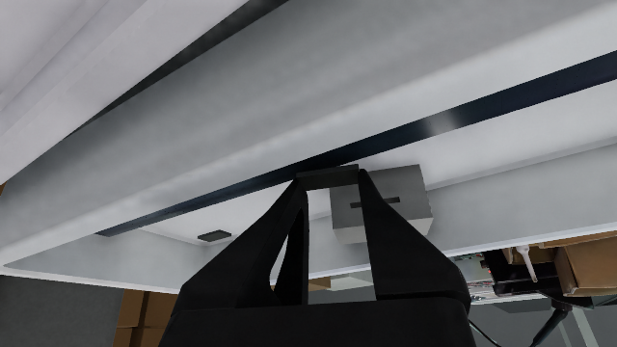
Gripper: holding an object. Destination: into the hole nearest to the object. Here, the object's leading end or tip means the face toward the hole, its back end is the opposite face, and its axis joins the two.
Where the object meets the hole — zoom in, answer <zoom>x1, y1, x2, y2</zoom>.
<zoom>270, 120, 450, 300</zoom>
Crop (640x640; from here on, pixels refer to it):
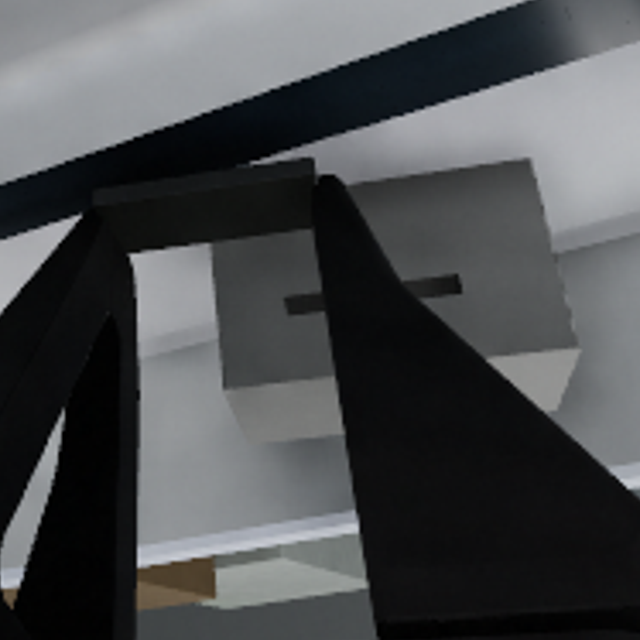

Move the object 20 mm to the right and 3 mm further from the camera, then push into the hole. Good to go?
Yes. It's already straight, so go ahead.

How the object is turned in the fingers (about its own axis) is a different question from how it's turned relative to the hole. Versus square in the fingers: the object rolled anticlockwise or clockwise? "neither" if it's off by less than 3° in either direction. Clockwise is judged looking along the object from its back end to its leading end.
neither
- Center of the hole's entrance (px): (371,295)
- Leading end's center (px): (221,233)
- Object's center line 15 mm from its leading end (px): (201,181)
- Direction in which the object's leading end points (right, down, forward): [0.23, 0.46, 0.86]
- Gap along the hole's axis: 39 mm
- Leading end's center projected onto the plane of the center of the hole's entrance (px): (255,332)
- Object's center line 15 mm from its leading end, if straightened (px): (204,181)
